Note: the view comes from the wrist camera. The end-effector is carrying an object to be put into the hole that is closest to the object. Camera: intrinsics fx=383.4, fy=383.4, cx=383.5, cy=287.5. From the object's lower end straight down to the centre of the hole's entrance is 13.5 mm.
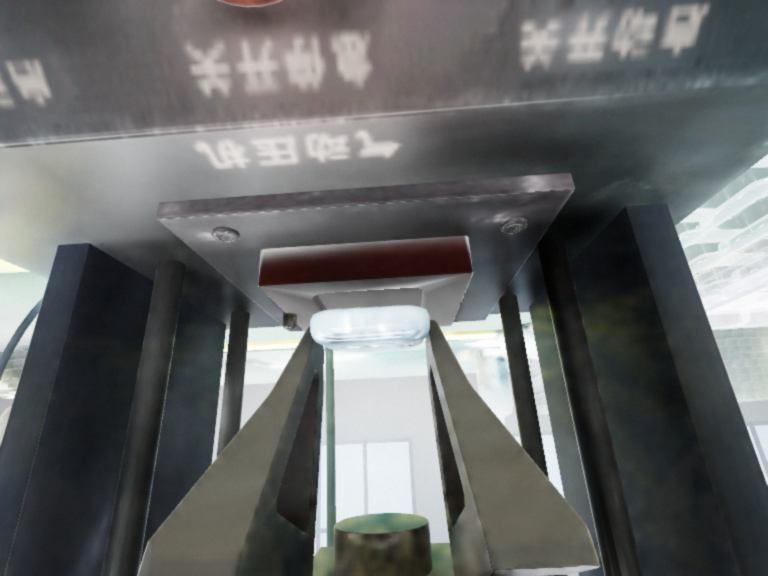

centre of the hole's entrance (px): [372, 310]
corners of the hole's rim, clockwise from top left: [307, 294], [428, 286], [423, 322], [331, 327]
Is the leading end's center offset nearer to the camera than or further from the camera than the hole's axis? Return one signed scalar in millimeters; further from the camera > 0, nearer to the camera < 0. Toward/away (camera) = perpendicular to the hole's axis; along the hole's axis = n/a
-33.6
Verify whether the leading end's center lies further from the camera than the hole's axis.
no
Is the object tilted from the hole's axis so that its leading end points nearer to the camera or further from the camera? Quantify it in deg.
7° nearer
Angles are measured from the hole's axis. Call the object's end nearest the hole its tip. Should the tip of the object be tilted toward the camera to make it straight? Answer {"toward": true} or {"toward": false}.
{"toward": false}
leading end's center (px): [372, 317]
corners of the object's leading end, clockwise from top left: [305, 309], [429, 302], [421, 324], [330, 328]
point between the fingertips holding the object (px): [373, 331]
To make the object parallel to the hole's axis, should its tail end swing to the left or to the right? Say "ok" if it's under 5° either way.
ok
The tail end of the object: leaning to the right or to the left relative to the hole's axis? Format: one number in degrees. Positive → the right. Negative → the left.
0
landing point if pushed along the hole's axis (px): [371, 283]
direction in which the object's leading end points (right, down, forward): [-0.05, -0.97, 0.24]
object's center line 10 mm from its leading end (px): [373, 345]
